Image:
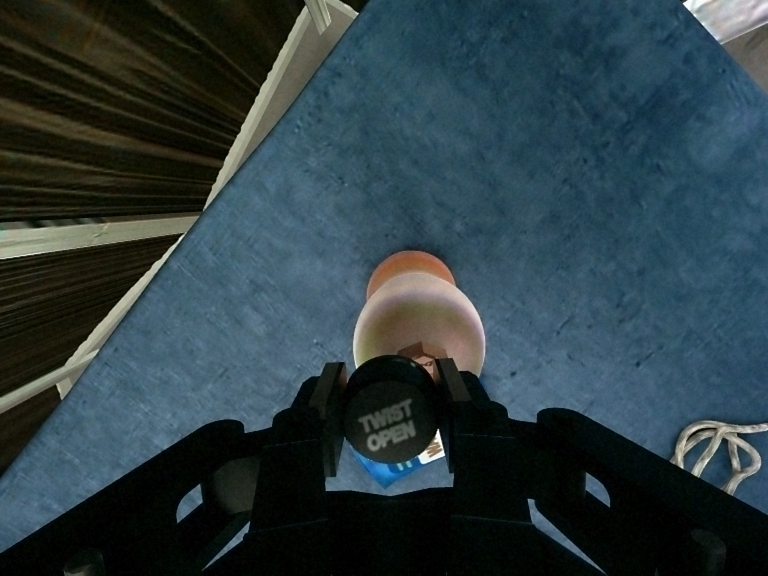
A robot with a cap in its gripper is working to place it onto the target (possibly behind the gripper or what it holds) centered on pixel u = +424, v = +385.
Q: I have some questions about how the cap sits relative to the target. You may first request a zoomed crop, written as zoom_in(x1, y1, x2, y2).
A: zoom_in(290, 350, 490, 550)
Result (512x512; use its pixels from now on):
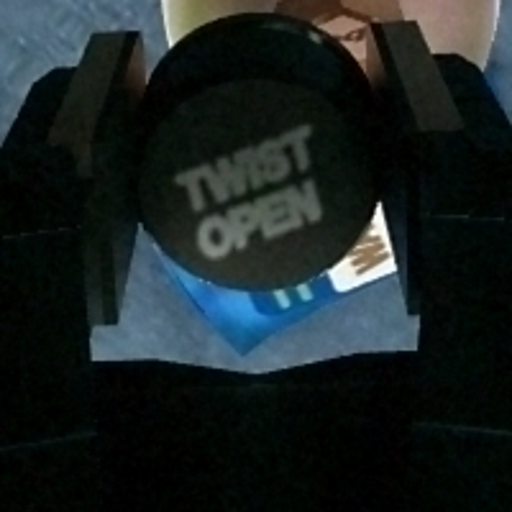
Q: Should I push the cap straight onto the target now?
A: No. Shift the cap 12.9 mm right and 3.4 mm away from the camera. Then slide it straight on.
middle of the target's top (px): (344, 91)
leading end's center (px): (258, 123)
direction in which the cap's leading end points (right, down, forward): [0.01, -0.22, 0.97]
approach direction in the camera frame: [0.02, -0.20, 0.98]
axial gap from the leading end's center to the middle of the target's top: 15.0 mm
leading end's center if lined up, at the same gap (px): (353, 138)
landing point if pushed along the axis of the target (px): (258, 78)
